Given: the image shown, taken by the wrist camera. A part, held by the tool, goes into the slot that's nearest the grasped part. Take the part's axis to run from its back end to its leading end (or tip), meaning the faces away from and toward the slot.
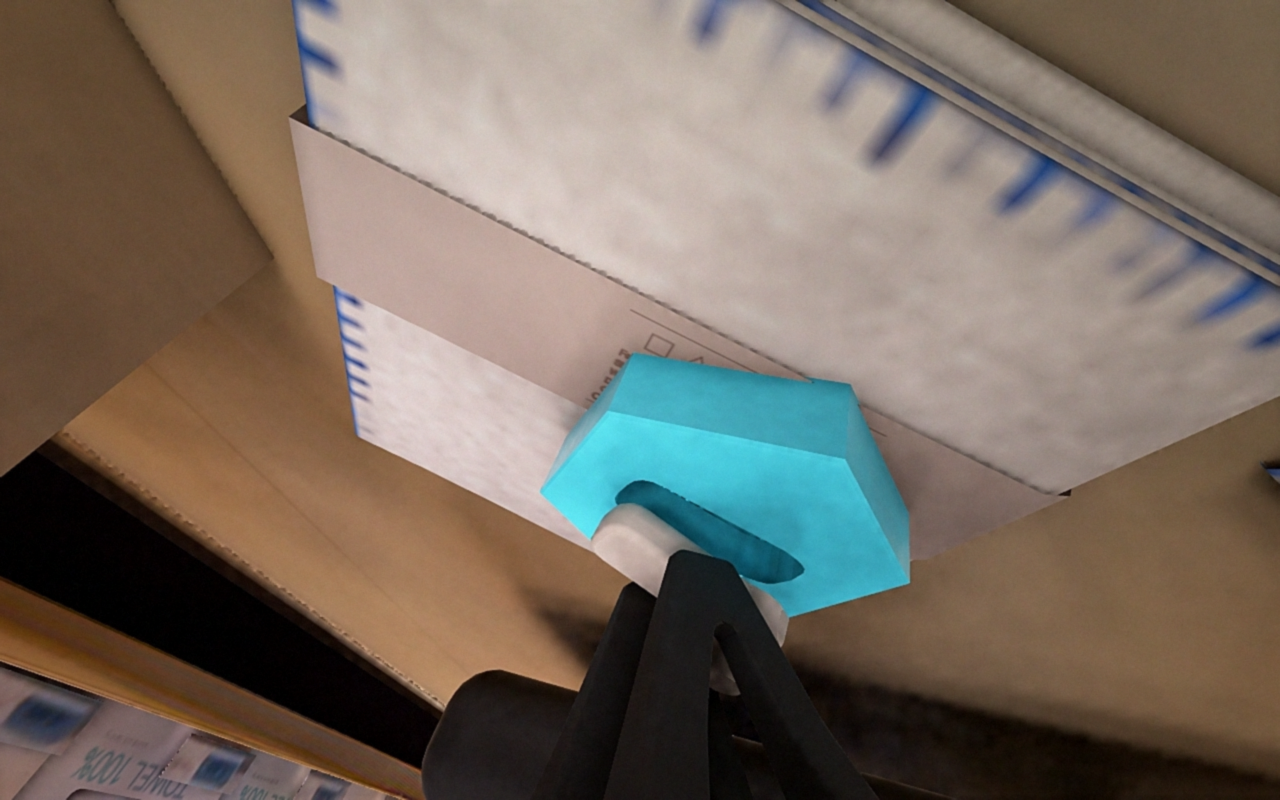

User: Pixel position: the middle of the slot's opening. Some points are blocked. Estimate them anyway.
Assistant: (709, 536)

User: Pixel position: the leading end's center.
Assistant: (696, 566)

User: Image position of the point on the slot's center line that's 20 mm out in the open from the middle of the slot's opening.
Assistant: (689, 619)

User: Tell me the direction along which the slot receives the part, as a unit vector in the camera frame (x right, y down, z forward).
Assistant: [0.29, -0.72, 0.63]

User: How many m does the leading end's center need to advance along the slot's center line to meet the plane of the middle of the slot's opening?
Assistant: 0.0086 m

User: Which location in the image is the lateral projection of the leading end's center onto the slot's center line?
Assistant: (701, 569)

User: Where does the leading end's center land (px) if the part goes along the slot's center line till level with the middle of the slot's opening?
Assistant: (704, 532)

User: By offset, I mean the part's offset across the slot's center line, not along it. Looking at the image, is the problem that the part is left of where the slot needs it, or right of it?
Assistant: It's left of it.

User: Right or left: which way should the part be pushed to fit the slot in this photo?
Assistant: It should be pushed to the right.

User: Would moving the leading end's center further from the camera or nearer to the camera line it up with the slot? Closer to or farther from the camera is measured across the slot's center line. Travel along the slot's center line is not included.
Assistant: Further

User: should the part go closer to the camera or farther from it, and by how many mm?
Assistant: farther from the camera, 0.9 mm

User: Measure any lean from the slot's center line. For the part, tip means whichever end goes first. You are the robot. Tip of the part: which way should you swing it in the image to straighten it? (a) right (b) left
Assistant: b

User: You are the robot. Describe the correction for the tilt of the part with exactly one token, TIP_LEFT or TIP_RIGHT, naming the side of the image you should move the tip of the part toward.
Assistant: TIP_LEFT

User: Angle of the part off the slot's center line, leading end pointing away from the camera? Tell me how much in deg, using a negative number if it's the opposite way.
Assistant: +6

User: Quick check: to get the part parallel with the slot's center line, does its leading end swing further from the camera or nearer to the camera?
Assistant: Nearer
